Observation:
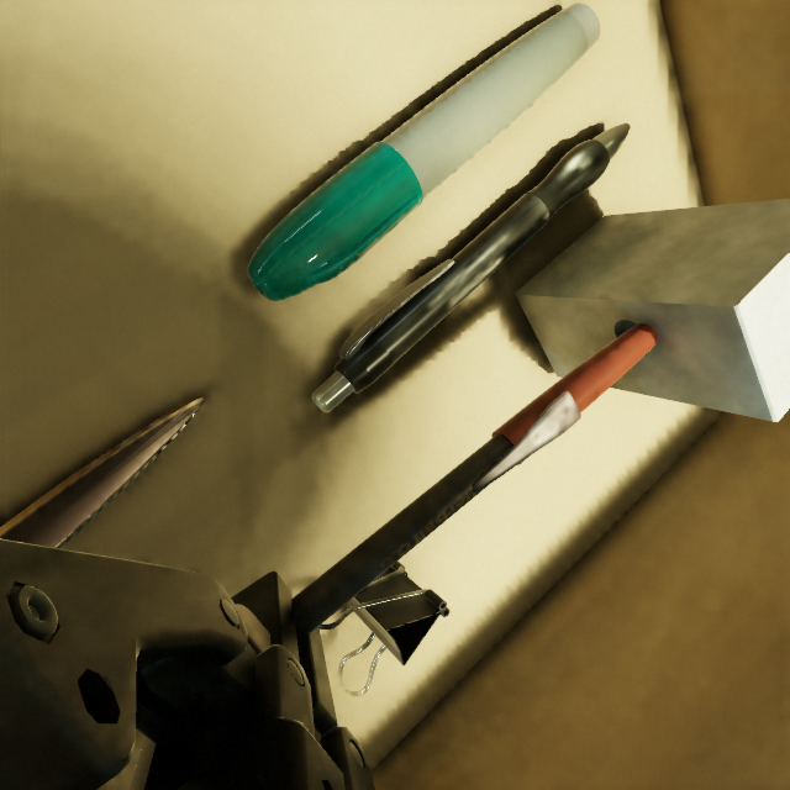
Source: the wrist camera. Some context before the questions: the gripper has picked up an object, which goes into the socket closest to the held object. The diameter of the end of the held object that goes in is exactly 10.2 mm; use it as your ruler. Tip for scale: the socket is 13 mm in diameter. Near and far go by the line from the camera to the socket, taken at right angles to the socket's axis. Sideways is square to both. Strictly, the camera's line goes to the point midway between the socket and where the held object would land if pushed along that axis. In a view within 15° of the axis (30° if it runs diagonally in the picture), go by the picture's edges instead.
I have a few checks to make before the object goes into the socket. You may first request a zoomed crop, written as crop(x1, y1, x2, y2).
crop(550, 280, 700, 430)
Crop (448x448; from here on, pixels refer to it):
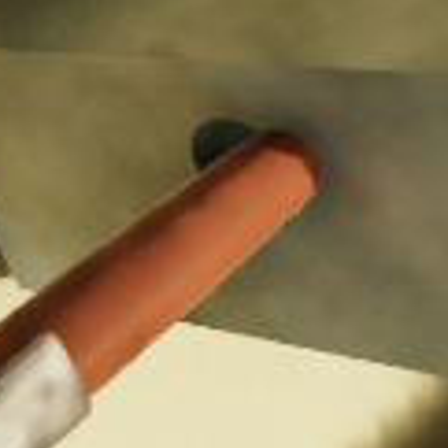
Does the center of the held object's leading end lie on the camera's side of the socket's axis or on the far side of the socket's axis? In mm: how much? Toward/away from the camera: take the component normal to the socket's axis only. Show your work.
Leading end at [289, 159], socket at [246, 172]
Gap along the axis ≈ 0.8 mm
Pushed straight in, it lands at [294, 155]
Its miss has a component of 45.3 px towards the camera
Scale that way ≈ 6.16 px/mm
Offset = 45.3 / 6.16 = 7.4 mm
Final answer: camera's side, 7.4 mm
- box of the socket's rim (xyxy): [191, 119, 304, 224]
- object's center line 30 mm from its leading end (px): [70, 338]
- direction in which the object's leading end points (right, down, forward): [0.77, -0.57, 0.29]
